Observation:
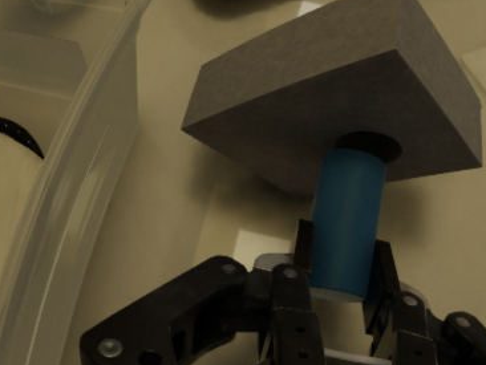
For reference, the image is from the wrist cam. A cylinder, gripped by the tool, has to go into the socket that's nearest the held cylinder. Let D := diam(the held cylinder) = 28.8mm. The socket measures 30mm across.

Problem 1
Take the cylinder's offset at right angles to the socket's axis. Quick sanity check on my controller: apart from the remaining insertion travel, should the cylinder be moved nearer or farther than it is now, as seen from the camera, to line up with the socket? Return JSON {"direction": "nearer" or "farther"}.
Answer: {"direction": "nearer"}
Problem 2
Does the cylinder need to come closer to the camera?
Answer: Yes.
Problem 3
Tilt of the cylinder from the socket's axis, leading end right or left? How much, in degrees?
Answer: Right, 3°
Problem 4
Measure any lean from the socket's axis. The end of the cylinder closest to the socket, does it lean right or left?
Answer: It leans right.
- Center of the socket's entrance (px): [368, 148]
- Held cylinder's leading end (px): [354, 164]
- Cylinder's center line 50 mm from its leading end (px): [335, 273]
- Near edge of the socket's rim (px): [370, 131]
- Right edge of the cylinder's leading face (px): [386, 169]
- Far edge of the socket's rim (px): [366, 164]
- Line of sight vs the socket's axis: 61°
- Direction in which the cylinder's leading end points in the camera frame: [0.16, -0.93, 0.32]
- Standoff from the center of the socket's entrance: 6.5 mm
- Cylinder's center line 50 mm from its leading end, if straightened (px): [341, 274]
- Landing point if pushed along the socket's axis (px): [355, 151]
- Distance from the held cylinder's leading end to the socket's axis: 6.7 mm
